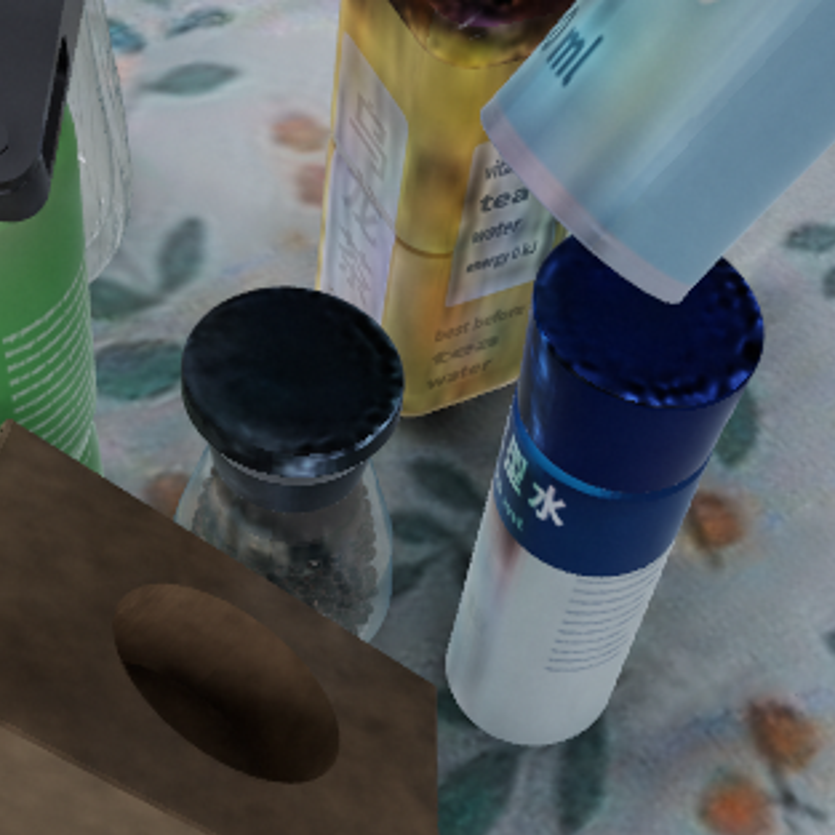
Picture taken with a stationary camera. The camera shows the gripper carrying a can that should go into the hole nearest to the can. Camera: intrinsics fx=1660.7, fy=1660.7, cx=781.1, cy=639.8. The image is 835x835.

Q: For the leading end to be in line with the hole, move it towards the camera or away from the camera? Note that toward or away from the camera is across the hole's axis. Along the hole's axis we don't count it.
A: towards
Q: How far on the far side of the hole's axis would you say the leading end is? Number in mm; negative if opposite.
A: 16.8
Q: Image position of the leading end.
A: [583, 206]
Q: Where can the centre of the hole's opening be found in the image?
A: [231, 681]
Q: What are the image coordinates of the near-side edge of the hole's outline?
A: [183, 737]
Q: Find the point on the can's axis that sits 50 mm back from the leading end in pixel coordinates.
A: [766, 7]
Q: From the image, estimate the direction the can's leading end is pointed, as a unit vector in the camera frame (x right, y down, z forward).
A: [-0.70, 0.65, 0.29]
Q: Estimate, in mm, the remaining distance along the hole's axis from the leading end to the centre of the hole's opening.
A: 117.7 mm
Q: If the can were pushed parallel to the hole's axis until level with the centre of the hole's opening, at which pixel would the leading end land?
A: [214, 613]
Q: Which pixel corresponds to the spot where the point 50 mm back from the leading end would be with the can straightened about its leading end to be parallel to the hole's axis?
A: [765, 6]
